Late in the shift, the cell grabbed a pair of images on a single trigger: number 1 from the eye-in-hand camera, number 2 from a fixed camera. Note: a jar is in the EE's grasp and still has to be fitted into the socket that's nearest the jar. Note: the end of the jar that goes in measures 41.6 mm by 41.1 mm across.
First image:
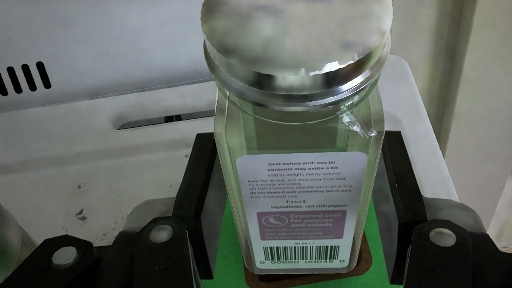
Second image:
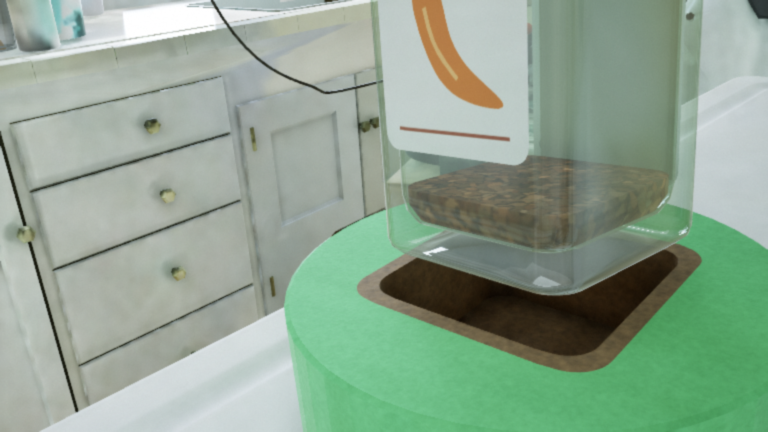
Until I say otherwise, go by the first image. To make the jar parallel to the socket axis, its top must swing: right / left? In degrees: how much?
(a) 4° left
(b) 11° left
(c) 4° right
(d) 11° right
a

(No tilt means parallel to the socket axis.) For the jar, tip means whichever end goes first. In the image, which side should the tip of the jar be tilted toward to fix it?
Right

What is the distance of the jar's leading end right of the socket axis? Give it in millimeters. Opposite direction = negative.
-0.4

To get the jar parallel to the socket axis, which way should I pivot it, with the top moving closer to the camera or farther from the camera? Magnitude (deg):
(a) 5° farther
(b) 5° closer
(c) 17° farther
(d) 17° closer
a

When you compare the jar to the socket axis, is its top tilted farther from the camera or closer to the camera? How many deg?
closer, 5°

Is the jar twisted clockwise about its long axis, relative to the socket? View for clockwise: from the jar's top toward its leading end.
yes

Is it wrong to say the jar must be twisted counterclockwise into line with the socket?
No

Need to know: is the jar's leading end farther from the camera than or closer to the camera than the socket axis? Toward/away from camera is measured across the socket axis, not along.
closer

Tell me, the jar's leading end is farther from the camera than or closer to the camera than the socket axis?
closer

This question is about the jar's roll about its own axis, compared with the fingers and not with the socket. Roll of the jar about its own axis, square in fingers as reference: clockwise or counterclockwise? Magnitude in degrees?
counterclockwise, 2°
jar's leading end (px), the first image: [298, 225]
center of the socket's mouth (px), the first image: [300, 227]
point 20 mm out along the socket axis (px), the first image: [295, 198]
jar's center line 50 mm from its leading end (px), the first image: [297, 151]
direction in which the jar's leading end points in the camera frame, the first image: [0.08, 0.59, 0.80]
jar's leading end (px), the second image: [536, 244]
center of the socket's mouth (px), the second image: [528, 270]
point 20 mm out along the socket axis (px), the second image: [528, 167]
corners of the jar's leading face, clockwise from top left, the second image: [380, 251], [518, 203], [698, 237], [563, 308]
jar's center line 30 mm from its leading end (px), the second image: [534, 77]
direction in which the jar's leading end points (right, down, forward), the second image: [0.07, 0.96, 0.27]
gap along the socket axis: 4.7 mm
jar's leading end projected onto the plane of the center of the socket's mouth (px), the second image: [536, 267]
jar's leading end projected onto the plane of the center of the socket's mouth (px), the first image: [299, 231]

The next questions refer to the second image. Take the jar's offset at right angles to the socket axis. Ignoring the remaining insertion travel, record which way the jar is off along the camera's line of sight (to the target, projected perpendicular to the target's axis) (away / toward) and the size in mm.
Away, 1.5 mm
